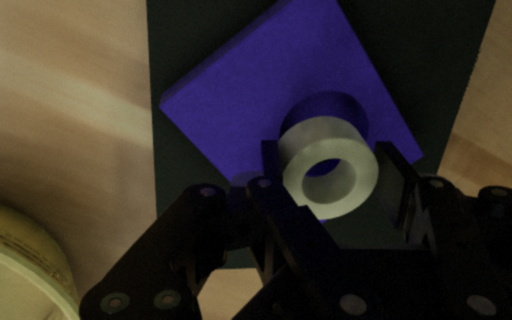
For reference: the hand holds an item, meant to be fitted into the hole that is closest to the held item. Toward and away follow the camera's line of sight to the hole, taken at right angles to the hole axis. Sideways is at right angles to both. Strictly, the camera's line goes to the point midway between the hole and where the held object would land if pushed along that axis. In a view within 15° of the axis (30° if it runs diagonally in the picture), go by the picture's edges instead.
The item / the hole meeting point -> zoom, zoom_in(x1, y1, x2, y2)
zoom_in(220, 20, 430, 230)
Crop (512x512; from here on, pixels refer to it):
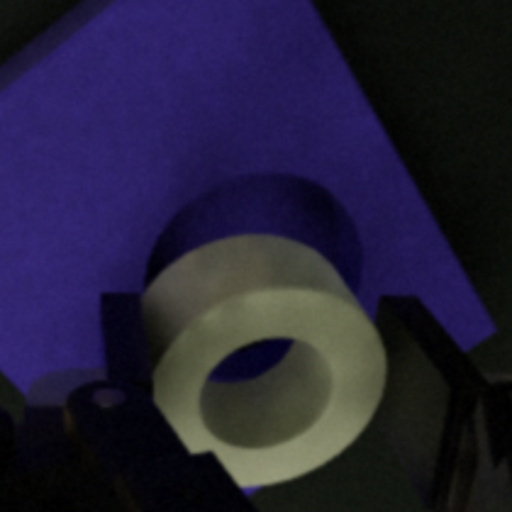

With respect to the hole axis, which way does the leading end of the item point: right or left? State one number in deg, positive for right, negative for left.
4

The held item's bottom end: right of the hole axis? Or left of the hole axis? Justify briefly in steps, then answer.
Leading end at (237, 333), hole at (254, 281)
Gap along the axis ≈ 13.8 mm
Pushed straight in, it lands at (218, 303)
Its miss has a component of 42.2 px left
Scale that way ≈ 4.94 px/mm
Offset = 42.2 / 4.94 = 8.5 mm
=> left

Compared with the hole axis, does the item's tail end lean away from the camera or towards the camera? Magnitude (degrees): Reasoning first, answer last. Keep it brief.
Leading end at (237, 333)
20 mm back along its center line: (267, 396)
If it were straight, that would be at (270, 385)
The difference has a component of 7.8 px away from the camera
At about 4.67 px/mm, that's 7.8 / 4.67 = 1.7 mm
Its tail end leans asin(1.7 / 20) = 5° that way, so its leading end points towards the camera
=> away, 5°
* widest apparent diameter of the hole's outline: 228 px
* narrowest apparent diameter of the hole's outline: 195 px
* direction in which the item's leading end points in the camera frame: [-0.13, -0.56, 0.82]
